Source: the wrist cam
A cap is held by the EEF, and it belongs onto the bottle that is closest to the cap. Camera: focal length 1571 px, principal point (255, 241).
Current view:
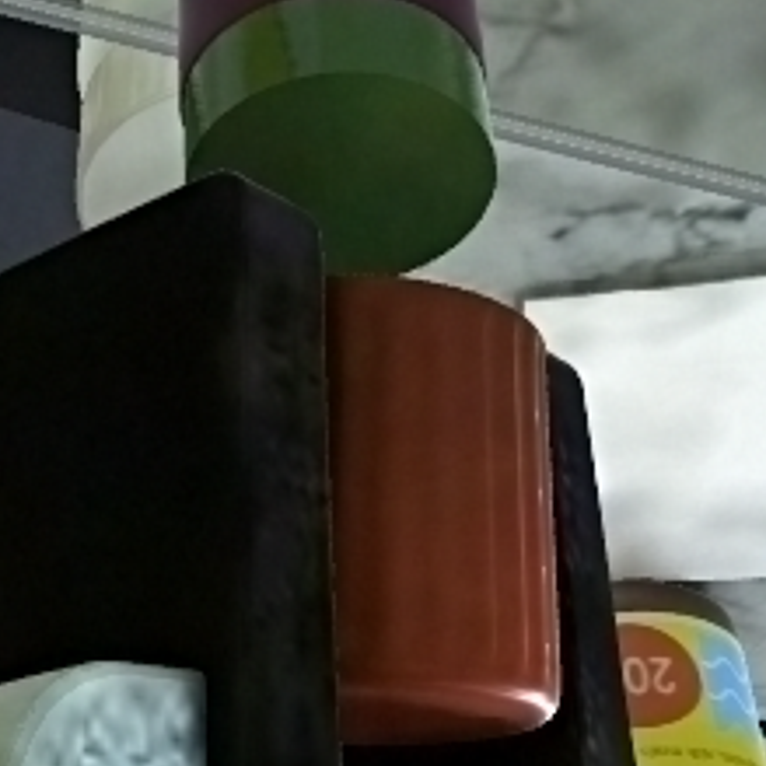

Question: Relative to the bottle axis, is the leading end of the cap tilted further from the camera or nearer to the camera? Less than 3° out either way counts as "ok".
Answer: Nearer

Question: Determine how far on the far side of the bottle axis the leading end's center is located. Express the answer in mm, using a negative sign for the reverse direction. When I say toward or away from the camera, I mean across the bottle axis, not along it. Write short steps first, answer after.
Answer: Leading end at (347, 350), bottle at (340, 187)
Gap along the axis ≈ 12.3 mm
Pushed straight on, it lands at (336, 203)
Its miss has a component of 15.5 px further from the camera
Scale that way ≈ 10.31 px/mm
Offset = 15.5 / 10.31 = 1.5 mm
Answer: 1.5

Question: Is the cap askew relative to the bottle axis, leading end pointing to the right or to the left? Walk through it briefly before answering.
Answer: Leading end at (347, 350)
20 mm back along its center line: (343, 684)
If it were straight, that would be at (368, 651)
The difference has a component of 29.0 px to the left
At about 18.44 px/mm, that's 29.0 / 18.44 = 1.6 mm
Its back end leans asin(1.6 / 20) = 5° that way, so its leading end points to the right
Answer: Right

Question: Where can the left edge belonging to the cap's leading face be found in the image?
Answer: (153, 349)

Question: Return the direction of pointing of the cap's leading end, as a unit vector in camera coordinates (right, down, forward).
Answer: [0.04, -0.90, 0.43]
